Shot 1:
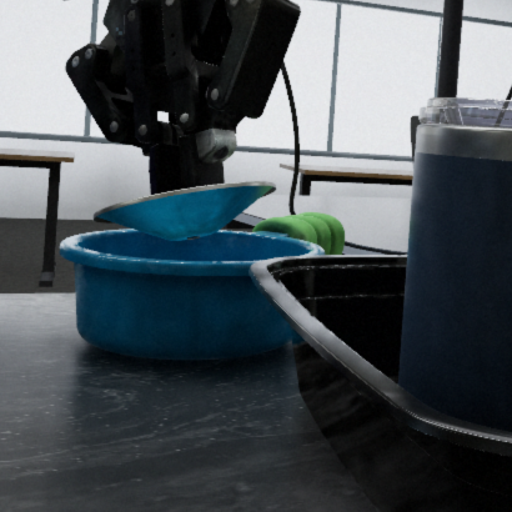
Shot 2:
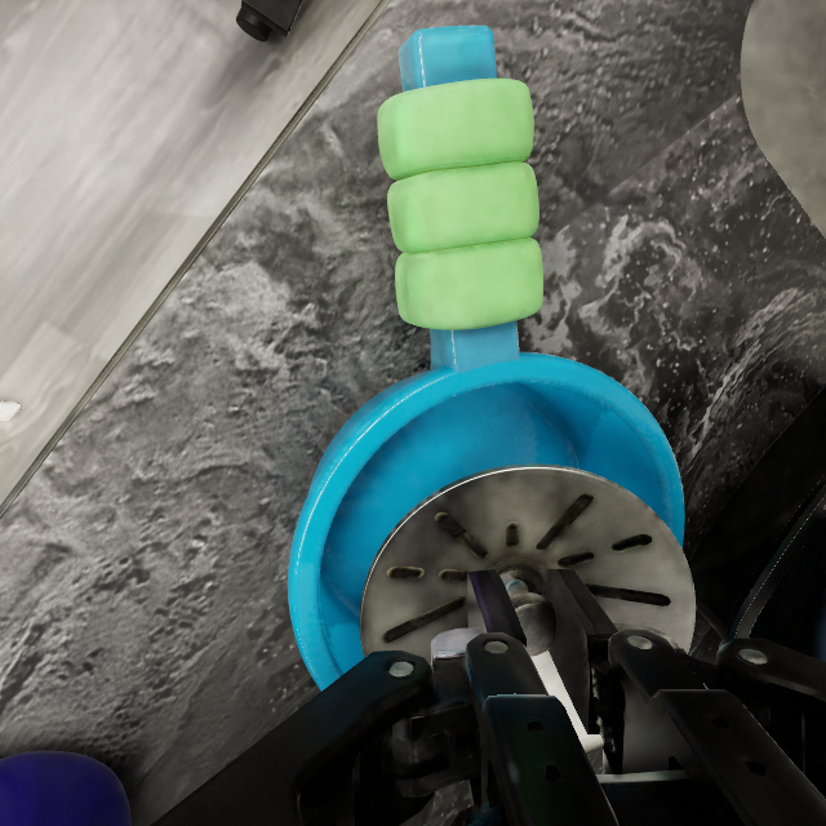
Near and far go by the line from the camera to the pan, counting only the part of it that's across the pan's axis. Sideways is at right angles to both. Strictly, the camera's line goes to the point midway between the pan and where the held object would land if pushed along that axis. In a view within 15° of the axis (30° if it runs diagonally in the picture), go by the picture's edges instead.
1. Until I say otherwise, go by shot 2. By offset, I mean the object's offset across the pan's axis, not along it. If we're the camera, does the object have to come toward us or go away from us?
toward us

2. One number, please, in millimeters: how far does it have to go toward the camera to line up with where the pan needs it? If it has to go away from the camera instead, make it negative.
+3.7 mm

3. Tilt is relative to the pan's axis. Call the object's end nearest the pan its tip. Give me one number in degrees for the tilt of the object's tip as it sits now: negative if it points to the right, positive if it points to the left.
-13°
